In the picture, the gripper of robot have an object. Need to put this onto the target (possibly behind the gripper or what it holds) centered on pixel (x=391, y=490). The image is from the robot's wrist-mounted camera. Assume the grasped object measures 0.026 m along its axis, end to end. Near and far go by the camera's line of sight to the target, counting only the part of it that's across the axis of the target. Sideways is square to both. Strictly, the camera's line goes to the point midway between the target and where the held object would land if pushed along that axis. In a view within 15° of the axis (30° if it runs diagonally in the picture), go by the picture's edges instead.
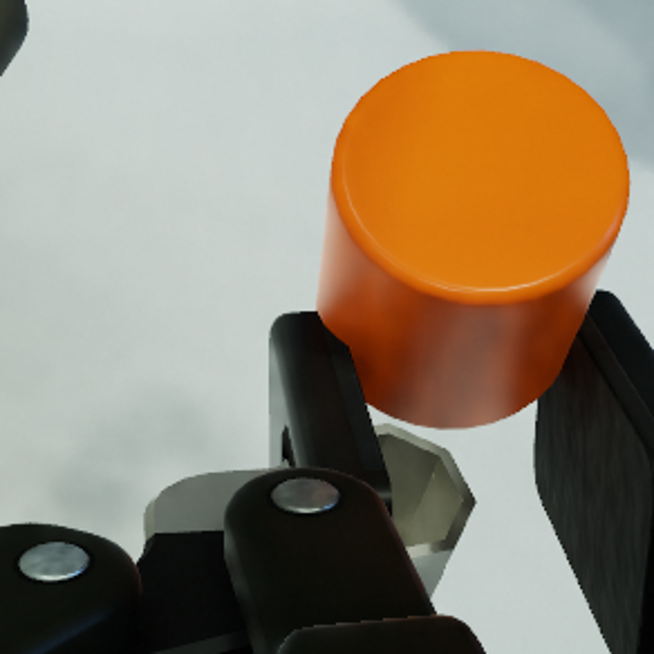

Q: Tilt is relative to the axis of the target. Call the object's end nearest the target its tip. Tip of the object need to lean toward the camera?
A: Yes

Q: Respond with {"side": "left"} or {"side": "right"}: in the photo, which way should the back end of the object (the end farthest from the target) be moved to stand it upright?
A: {"side": "right"}

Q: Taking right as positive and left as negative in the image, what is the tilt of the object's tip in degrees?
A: 3°

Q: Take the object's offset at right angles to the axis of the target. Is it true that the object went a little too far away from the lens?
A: No

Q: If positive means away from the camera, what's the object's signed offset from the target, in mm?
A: -3.4 mm

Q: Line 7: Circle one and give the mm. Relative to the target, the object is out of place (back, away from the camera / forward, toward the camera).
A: Forward, toward the camera, 3.4 mm

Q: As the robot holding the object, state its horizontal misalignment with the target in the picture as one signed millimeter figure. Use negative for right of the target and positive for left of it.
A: +1.4 mm
